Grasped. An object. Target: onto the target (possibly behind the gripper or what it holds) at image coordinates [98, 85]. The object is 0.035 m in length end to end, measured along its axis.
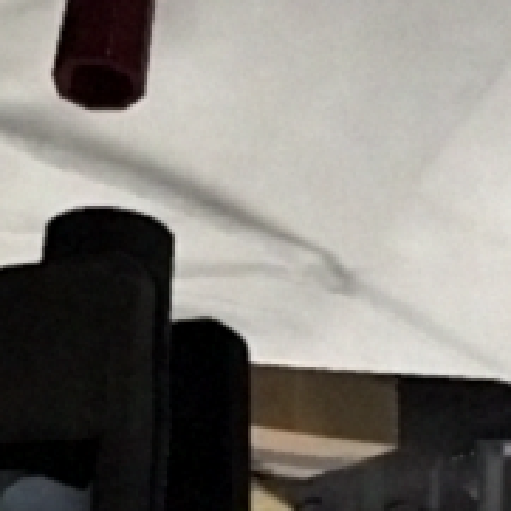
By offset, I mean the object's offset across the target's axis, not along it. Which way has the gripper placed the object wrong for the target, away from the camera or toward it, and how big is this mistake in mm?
Away from the camera, 8 mm.

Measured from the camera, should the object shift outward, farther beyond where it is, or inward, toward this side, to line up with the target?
Inward

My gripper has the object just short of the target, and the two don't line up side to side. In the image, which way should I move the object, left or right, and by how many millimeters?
Left, 4 mm

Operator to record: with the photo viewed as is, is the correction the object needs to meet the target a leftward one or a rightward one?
Leftward
